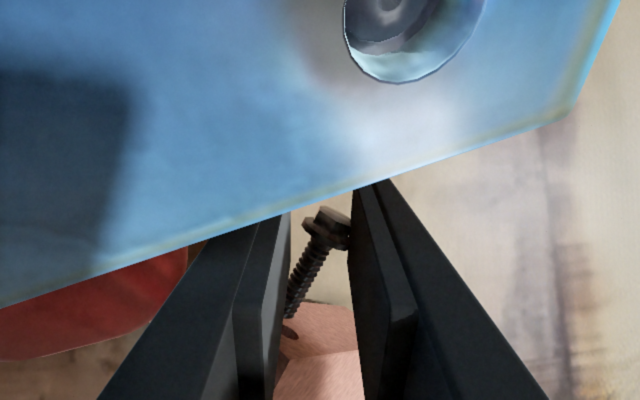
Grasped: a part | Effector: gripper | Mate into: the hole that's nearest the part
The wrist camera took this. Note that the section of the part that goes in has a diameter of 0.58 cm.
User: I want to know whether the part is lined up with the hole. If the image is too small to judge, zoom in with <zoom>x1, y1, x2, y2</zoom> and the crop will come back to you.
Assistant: <zoom>190, 210, 370, 390</zoom>
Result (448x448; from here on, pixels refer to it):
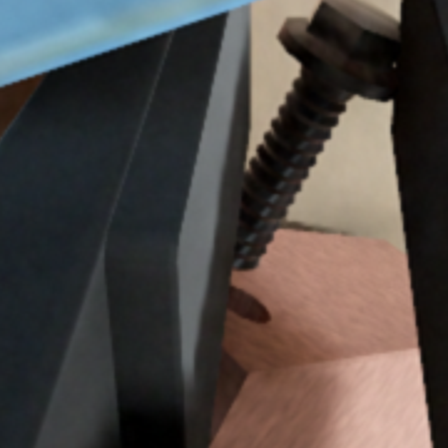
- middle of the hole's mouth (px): (241, 302)
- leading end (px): (230, 256)
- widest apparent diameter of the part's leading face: 59 px
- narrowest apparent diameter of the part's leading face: 31 px
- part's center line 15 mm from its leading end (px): (300, 129)
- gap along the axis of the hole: 3 mm
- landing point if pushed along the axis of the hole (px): (217, 280)
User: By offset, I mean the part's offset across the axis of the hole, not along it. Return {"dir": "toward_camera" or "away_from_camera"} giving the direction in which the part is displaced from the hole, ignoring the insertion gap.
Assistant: {"dir": "away_from_camera"}
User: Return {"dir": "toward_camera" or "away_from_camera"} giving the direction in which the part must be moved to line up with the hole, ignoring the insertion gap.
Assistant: {"dir": "toward_camera"}
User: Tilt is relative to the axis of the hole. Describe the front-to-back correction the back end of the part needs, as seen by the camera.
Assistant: Leaning away from the camera
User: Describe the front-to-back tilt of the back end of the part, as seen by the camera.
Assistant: Leaning toward the camera
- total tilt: 13°
